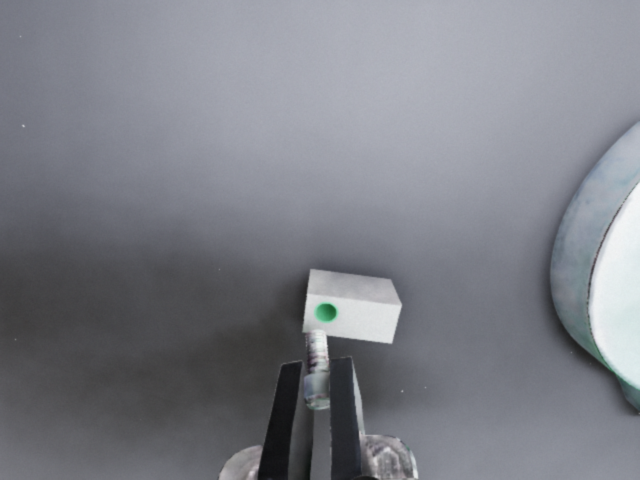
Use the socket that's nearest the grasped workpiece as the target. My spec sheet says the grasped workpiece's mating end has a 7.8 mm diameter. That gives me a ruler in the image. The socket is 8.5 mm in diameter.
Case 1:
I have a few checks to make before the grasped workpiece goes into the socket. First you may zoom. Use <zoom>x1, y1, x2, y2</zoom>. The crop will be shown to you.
<zoom>240, 280, 390, 430</zoom>
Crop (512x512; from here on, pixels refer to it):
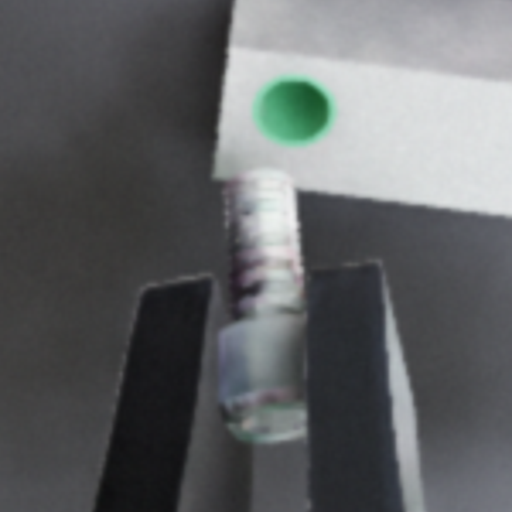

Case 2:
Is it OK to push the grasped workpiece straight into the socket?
No. Swing the grasped workpiece's rear end 7 degrees to the left and 24 degrees toward the viewer, pivoting on its leading end. Move the grasped workpiece 3.7 mm to the right and 3.7 mm toward the viewer. Then slide it straight in.
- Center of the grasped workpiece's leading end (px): [258, 186]
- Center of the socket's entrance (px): [294, 111]
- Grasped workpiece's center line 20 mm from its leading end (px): [273, 375]
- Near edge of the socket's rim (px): [296, 80]
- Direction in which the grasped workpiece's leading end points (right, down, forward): [-0.08, -0.69, 0.72]
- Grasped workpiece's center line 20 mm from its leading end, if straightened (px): [249, 323]
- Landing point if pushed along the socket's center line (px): [262, 135]
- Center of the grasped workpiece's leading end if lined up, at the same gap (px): [293, 161]
